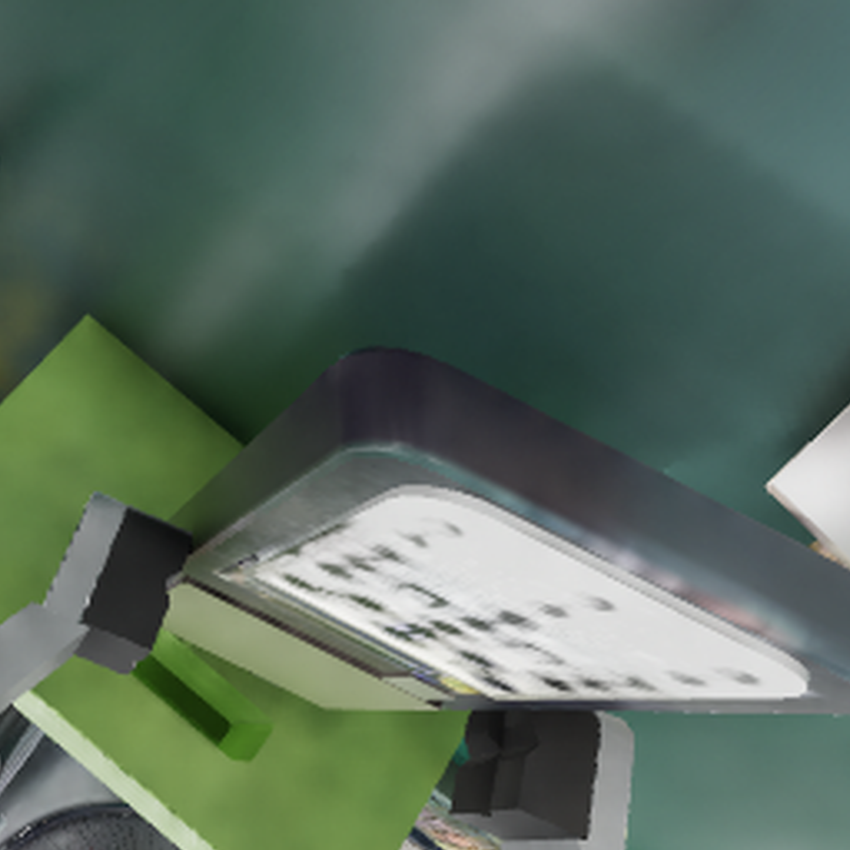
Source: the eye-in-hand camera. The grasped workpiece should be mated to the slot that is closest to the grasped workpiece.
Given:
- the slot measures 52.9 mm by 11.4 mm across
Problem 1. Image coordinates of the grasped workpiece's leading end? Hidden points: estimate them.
[223, 636]
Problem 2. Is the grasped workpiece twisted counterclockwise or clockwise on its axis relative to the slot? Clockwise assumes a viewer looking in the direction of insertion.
Counterclockwise
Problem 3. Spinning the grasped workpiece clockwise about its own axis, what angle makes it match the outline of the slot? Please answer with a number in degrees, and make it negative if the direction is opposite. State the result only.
+14
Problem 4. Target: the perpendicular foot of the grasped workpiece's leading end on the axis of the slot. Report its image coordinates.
[163, 661]
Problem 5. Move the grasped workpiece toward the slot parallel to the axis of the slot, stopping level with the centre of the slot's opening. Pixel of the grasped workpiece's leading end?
[220, 637]
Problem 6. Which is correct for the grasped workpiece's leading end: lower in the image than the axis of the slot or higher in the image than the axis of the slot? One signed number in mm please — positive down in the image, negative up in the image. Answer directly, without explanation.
-1.5
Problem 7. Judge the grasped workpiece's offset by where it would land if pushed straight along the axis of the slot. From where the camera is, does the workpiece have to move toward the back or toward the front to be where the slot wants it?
front
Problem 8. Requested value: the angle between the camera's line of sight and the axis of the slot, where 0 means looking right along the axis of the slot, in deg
15
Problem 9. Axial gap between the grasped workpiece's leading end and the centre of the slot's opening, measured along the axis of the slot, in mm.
Can't tell exactly when looking along the axis: probably 0 to 15 mm. A side view would settle it.
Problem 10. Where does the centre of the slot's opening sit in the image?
[161, 661]
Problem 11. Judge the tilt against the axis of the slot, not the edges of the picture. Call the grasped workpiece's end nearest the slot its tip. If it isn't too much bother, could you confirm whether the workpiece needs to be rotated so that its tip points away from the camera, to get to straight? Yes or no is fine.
No
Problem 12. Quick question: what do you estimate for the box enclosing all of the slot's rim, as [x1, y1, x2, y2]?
[62, 559, 268, 759]
